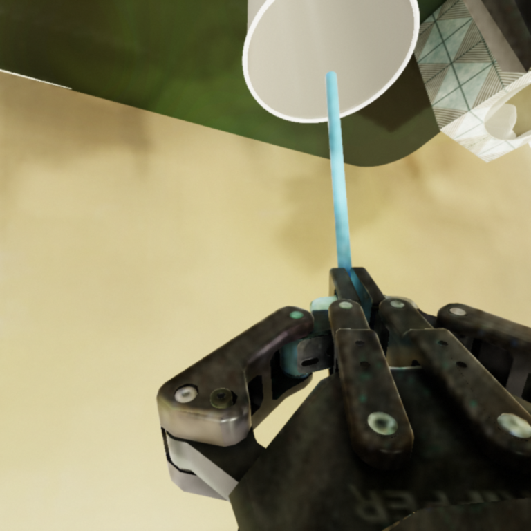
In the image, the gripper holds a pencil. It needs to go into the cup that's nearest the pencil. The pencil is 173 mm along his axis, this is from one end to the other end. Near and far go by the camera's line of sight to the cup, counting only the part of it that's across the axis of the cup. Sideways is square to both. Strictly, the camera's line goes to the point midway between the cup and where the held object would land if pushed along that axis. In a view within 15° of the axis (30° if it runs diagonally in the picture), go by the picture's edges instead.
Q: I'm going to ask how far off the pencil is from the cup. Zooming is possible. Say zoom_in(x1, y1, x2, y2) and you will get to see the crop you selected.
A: zoom_in(160, 0, 430, 270)
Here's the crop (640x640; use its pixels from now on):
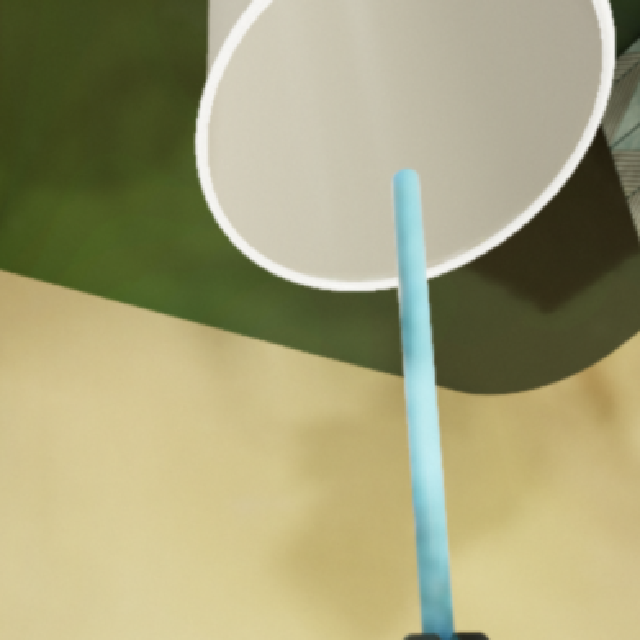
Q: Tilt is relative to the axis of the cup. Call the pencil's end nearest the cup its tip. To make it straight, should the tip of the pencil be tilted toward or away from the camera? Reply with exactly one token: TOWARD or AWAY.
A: AWAY
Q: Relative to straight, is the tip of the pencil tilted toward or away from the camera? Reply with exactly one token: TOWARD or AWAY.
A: TOWARD
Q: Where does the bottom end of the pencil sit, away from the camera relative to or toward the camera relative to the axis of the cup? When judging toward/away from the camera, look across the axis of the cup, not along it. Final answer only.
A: away
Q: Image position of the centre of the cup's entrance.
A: (399, 143)
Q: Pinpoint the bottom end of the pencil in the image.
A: (404, 177)
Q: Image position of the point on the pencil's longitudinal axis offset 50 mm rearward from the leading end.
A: (417, 353)
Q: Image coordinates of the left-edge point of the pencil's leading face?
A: (391, 181)
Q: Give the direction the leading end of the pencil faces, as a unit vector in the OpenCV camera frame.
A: [-0.01, -0.96, 0.28]
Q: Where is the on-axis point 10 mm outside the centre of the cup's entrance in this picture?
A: (406, 174)
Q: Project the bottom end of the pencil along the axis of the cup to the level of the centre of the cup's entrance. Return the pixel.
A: (401, 162)
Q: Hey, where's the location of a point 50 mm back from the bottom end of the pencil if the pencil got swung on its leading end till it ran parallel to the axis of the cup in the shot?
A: (442, 342)
